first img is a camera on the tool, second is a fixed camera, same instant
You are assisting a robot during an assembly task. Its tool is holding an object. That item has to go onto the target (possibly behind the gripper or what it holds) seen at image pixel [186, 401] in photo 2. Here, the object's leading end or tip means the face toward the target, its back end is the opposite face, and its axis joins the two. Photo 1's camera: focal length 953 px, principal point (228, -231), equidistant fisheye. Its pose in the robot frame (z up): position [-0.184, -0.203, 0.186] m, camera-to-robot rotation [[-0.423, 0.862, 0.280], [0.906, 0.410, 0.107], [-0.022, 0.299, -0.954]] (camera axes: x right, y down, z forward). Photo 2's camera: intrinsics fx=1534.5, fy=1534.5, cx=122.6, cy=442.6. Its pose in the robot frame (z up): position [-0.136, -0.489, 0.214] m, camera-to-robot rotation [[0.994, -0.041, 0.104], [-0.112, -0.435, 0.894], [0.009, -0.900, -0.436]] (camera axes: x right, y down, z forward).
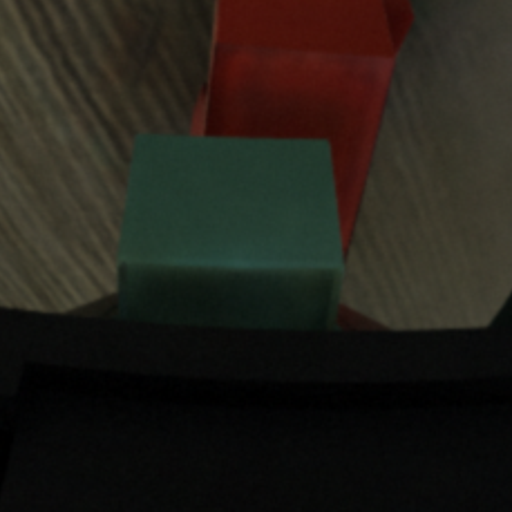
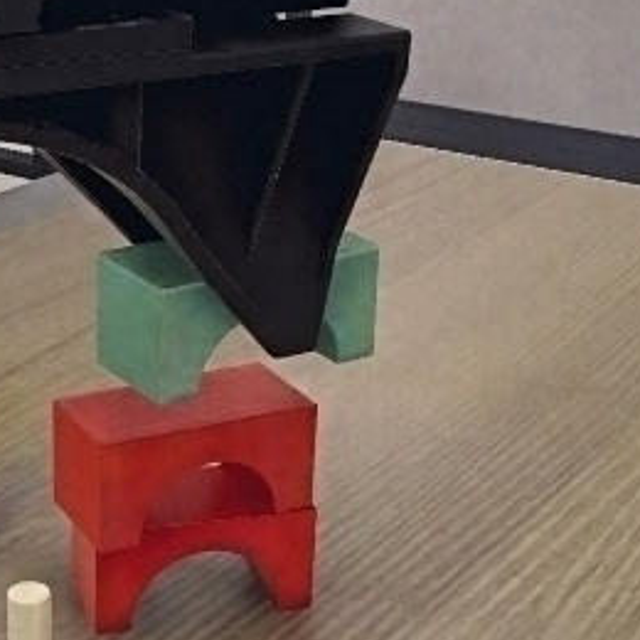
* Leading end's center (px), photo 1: (226, 268)
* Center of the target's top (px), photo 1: (282, 187)
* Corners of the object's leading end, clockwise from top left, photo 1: (134, 130), (329, 136), (299, 372), (142, 367)
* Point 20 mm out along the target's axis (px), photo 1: (285, 269)
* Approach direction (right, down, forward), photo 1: [0.02, -0.30, 0.95]
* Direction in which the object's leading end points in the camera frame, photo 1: [0.01, -0.29, 0.96]
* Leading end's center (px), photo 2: (236, 360)
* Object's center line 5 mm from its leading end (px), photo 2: (236, 340)
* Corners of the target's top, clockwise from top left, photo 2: (50, 398), (261, 360), (322, 403), (100, 447)
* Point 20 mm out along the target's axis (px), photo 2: (188, 325)
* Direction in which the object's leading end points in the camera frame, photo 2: [0.01, 0.90, 0.43]
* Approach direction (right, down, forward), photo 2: [-0.01, 0.90, 0.44]
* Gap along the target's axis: 12.7 mm
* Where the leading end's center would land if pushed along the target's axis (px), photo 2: (234, 408)
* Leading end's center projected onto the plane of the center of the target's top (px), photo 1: (227, 218)

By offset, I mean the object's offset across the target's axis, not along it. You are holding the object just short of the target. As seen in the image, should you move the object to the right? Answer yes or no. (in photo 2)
No

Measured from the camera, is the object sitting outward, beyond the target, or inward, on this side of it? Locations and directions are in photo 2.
Inward

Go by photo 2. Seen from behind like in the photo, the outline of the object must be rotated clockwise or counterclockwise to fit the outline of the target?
clockwise

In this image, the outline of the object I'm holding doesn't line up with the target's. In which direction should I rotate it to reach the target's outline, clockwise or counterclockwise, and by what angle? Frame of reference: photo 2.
Clockwise, 4°.

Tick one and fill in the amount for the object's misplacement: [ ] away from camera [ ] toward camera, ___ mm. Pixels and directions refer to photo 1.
Away from camera, 7.6 mm
